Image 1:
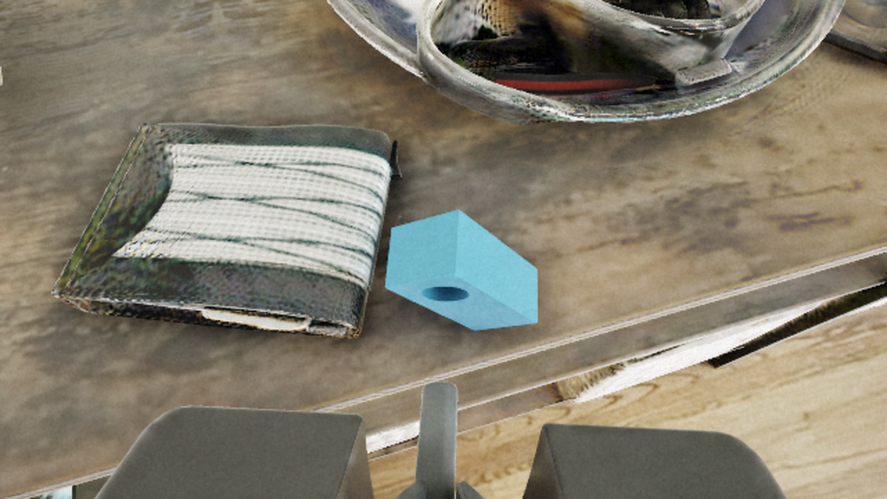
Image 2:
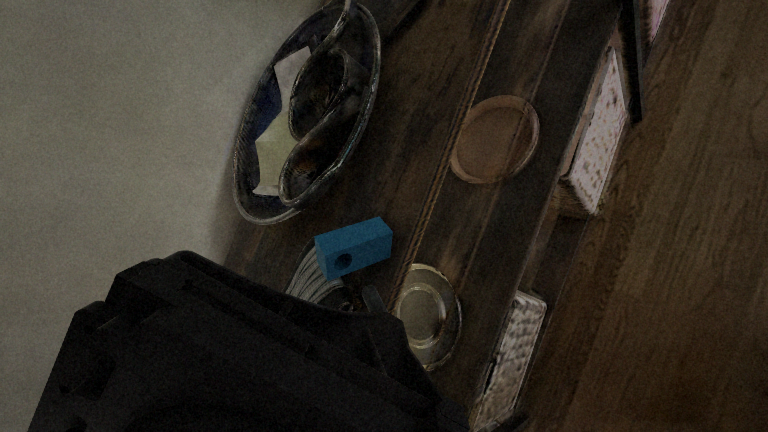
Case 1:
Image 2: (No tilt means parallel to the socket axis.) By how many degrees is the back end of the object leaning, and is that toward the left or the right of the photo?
5.1°, toward the left.
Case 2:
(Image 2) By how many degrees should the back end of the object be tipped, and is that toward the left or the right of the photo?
5.1°, toward the right.
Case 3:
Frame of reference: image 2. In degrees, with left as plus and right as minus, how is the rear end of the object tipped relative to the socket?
+5.1°
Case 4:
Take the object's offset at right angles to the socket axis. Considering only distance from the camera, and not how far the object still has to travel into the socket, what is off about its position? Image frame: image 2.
It is too far from the camera
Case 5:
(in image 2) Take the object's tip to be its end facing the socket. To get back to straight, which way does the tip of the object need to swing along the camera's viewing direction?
Toward the camera
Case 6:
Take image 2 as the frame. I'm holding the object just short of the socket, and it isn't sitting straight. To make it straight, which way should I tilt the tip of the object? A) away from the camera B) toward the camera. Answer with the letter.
B
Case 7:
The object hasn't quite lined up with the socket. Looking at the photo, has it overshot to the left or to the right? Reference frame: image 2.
It has overshot to the right.
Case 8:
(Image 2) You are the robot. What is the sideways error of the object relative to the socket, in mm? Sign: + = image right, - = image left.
+4.0 mm
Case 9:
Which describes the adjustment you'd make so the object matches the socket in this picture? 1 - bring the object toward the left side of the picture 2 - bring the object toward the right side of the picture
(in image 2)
1
